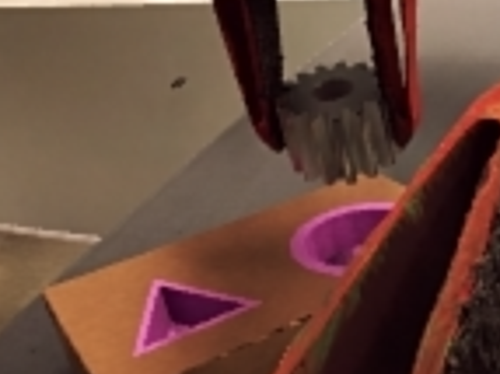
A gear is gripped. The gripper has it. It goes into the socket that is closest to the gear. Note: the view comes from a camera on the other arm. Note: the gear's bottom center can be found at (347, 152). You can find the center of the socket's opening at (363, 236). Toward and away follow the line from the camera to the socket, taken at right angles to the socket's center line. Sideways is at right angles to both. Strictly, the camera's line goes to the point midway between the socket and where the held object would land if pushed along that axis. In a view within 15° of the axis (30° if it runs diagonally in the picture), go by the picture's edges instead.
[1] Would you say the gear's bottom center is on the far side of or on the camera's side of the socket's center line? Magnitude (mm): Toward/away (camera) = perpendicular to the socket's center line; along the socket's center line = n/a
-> Hard to tell from this view: probably between 8 mm to the camera's side and 5 mm to the far side. A closer look or another angle would help.
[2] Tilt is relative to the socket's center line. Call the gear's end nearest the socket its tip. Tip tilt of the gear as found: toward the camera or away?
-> As found, the tip is tilted 10° away from the camera.
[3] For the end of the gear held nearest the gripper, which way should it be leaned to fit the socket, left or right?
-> right
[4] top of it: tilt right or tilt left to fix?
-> right
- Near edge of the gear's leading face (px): (354, 184)
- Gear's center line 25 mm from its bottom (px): (332, 90)
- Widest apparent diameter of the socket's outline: 121 px
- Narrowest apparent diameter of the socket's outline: 56 px
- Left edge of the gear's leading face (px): (291, 163)
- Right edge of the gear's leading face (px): (404, 140)
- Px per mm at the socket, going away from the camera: 1.2
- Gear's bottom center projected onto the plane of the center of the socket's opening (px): (364, 235)
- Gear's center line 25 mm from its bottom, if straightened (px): (336, 84)
